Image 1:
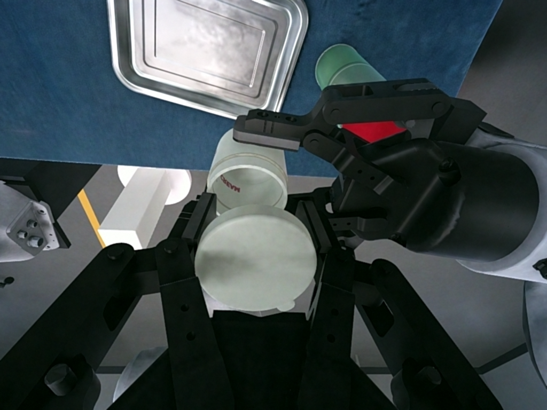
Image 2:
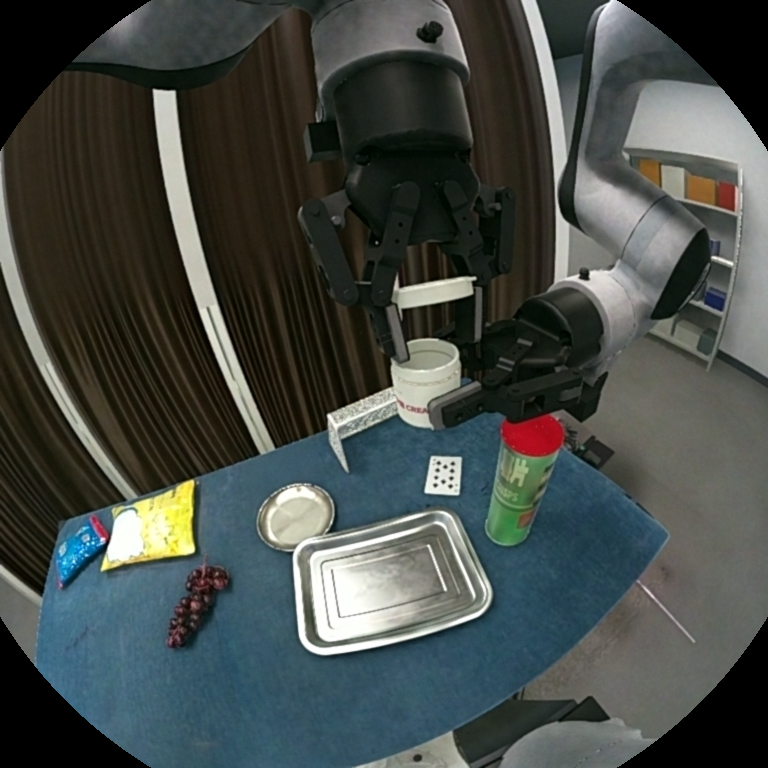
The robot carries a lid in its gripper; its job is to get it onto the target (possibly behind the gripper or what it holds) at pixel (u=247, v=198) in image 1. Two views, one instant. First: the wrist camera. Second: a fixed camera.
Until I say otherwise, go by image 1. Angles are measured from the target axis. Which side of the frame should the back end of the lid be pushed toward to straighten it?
Left

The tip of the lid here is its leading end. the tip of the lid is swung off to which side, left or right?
left

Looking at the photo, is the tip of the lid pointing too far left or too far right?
It's pointing too far left.

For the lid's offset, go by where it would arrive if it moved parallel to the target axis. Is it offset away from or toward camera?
Away

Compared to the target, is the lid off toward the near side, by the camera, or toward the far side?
Toward the far side, 3 mm.

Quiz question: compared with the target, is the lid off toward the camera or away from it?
Away from it

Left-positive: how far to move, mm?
6 mm

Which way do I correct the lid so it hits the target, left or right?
left

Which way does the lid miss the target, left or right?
right

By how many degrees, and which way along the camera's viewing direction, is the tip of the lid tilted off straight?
15° away from the camera

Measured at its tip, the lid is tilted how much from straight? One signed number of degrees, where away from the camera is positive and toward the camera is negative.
+15°
